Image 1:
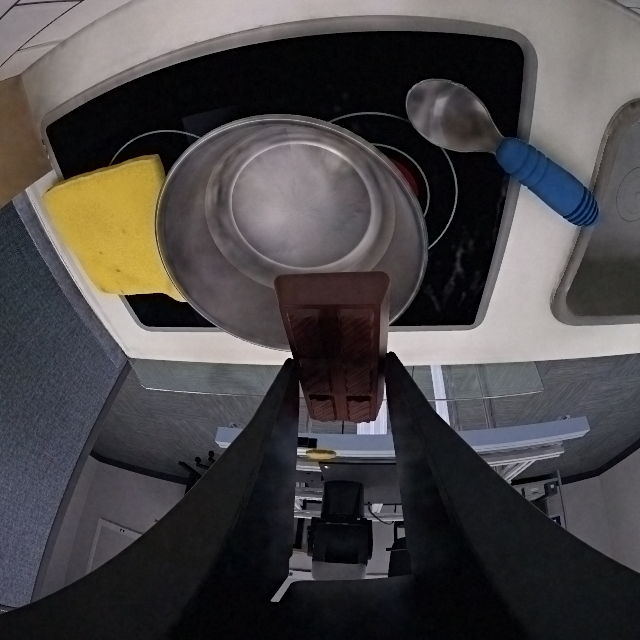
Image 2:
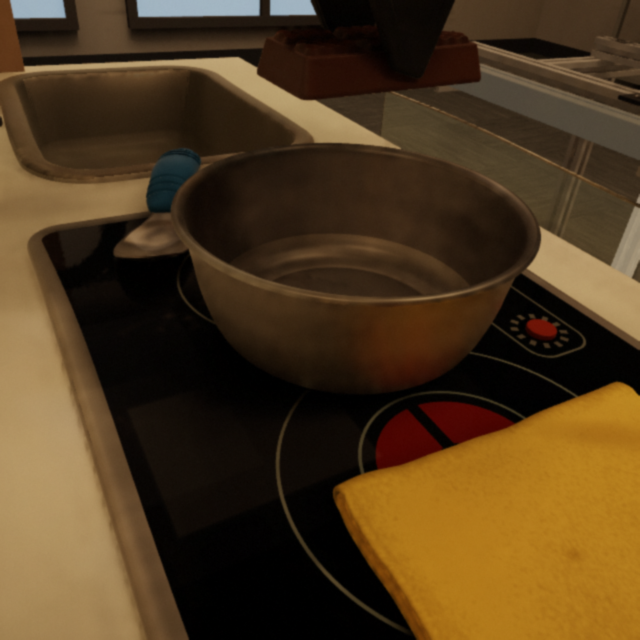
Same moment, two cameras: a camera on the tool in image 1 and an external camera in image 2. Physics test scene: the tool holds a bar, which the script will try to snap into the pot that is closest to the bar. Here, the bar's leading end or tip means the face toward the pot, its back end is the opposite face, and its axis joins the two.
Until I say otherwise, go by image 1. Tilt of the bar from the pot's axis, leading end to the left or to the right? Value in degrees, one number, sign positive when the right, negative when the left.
0

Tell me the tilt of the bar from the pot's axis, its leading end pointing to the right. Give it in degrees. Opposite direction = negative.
0
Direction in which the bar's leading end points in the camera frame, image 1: [0.09, -0.71, 0.70]
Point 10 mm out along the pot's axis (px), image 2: [359, 173]
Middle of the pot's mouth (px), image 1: [284, 262]
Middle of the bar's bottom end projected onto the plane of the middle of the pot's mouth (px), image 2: [360, 171]
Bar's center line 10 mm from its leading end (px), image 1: [337, 372]

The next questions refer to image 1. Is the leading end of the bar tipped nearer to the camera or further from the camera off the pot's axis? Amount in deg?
1 degree further
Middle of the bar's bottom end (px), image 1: [339, 350]
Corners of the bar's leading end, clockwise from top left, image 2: [253, 73], [422, 59], [484, 81], [302, 101]
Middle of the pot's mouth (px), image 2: [356, 202]
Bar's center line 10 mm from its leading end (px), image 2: [373, 45]

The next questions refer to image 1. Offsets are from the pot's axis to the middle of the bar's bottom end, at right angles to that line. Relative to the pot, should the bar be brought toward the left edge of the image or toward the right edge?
It should be brought toward the left edge.

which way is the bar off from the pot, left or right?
right
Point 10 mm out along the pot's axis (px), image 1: [279, 277]
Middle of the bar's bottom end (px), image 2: [370, 77]
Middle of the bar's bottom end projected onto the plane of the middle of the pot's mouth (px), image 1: [342, 290]

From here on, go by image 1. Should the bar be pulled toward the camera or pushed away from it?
pulled

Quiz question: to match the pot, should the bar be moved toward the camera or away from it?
Toward it
